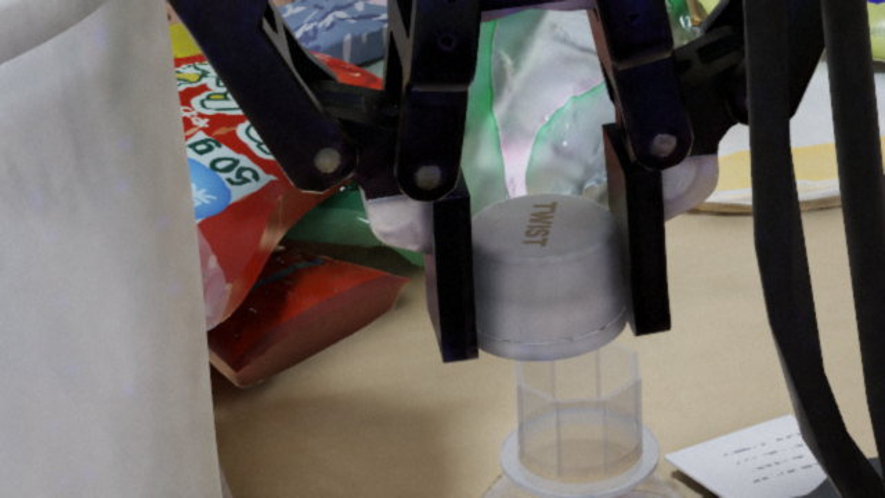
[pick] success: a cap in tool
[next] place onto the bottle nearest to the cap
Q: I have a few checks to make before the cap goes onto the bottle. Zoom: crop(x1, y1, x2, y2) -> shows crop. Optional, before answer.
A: crop(390, 158, 730, 498)
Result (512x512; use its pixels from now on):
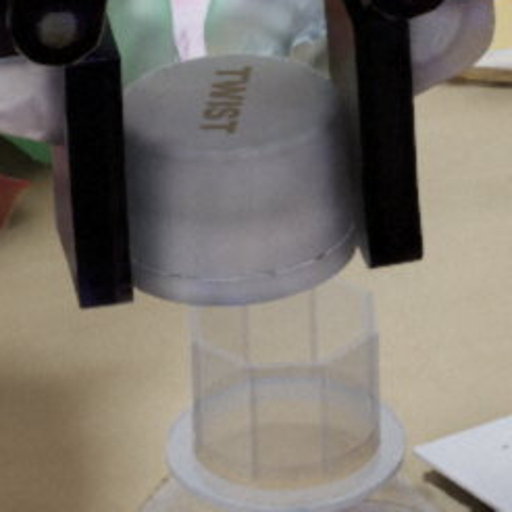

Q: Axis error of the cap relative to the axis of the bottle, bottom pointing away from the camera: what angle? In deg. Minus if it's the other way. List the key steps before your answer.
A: If it were straight, the cap would be seen about 58° from end-on
It's seen about 62° from end-on
Its rear end leans 62 - 58 = 4° farther from the camera, so its bottom points closer to the camera
So: -4

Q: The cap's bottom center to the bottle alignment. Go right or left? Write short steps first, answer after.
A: Bottom at (235, 247), bottle at (282, 316)
Gap along the axis ≈ 13.8 mm
Pushed straight on, it lands at (238, 336)
Its miss has a component of 44.6 px left
Scale that way ≈ 7.52 px/mm
Offset = 44.6 / 7.52 = 5.9 mm
So: right

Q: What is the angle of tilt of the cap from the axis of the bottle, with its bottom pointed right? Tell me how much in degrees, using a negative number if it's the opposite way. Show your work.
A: Bottom at (235, 247)
20 mm back along its center line: (224, 111)
If it were straight, that would be at (230, 115)
The difference has a component of 5.9 px left
At about 7.76 px/mm, that's 5.9 / 7.76 = 0.8 mm
Its rear end leans asin(0.8 / 20) = 2° that way, so its bottom points right
So: 2

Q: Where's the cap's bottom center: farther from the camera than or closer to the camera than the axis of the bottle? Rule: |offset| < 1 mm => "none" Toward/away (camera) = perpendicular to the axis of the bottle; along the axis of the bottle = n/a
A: closer

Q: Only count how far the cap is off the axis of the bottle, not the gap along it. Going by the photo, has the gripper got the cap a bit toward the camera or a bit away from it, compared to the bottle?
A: A bit toward the camera, 4.6 mm.

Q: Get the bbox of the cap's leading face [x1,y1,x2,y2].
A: [114, 190, 356, 306]

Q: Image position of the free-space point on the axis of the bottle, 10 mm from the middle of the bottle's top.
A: (280, 252)

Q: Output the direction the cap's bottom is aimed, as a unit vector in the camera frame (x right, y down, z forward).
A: [0.08, 0.89, 0.45]
